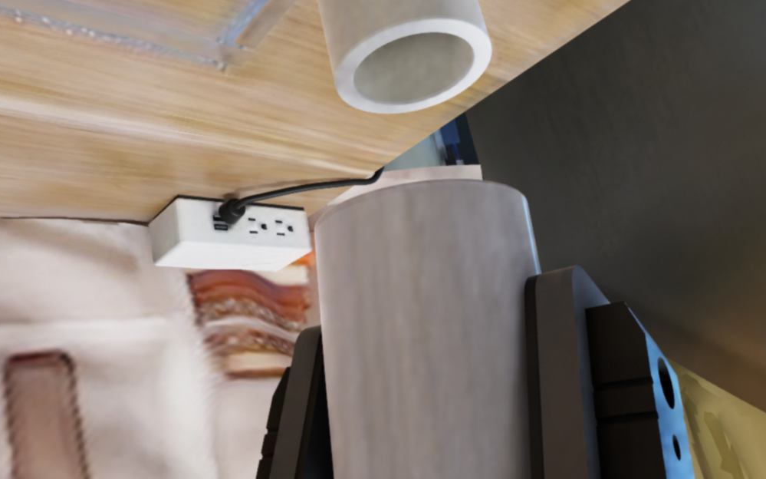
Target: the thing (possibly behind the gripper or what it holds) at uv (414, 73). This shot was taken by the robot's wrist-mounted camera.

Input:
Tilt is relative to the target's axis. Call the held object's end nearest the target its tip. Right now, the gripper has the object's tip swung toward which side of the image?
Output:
Right

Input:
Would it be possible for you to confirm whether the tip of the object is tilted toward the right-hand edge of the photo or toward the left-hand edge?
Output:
It is tilted toward the right-hand edge.

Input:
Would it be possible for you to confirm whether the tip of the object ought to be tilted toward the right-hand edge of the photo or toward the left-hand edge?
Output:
It ought to be tilted toward the left-hand edge.

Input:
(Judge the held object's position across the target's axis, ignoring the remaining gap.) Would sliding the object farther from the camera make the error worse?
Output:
Yes

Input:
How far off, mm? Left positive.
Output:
5 mm

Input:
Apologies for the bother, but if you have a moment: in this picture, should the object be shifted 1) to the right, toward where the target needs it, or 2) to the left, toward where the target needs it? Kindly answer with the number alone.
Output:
1

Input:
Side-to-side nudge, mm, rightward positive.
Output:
5 mm
